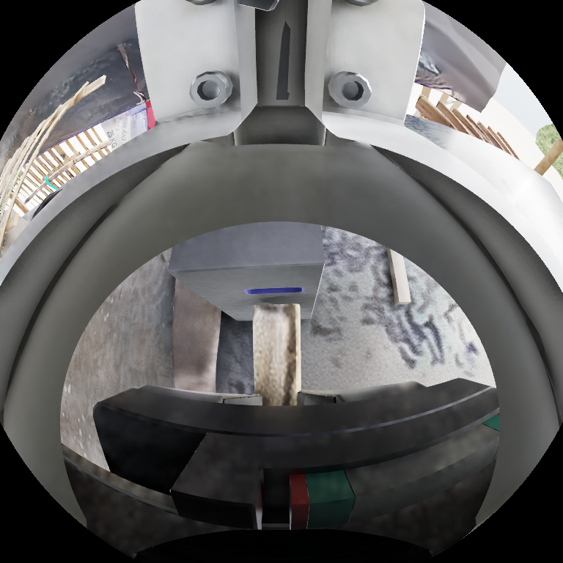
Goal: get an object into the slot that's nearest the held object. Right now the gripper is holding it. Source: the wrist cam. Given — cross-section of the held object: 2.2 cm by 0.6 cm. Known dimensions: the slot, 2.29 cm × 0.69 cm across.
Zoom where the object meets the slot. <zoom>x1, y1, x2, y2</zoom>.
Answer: <zoom>160, 230, 370, 440</zoom>
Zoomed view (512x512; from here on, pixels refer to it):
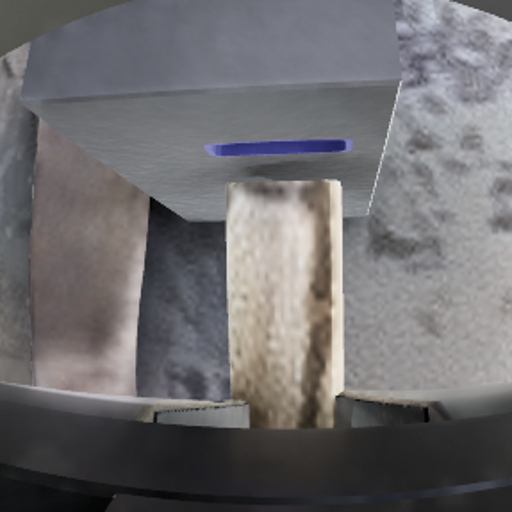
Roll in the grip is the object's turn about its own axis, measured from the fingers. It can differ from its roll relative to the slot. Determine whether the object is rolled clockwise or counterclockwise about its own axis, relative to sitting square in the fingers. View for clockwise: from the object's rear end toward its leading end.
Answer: Counterclockwise
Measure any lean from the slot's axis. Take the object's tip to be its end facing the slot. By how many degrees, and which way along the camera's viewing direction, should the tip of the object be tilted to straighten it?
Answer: 13° away from the camera
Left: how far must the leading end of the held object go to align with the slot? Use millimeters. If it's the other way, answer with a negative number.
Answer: +0.4
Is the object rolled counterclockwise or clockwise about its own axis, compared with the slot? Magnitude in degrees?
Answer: 22 degrees counterclockwise
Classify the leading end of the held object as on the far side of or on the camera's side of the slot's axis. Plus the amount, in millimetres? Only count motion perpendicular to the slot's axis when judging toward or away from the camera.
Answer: 8.4 mm to the far side
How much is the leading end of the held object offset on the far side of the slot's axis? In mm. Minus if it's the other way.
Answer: +8.4
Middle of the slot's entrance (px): [278, 147]
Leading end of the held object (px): [280, 181]
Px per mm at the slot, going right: 5.9
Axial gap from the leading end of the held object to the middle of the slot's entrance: 3.8 mm
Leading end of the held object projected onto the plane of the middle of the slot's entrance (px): [280, 161]
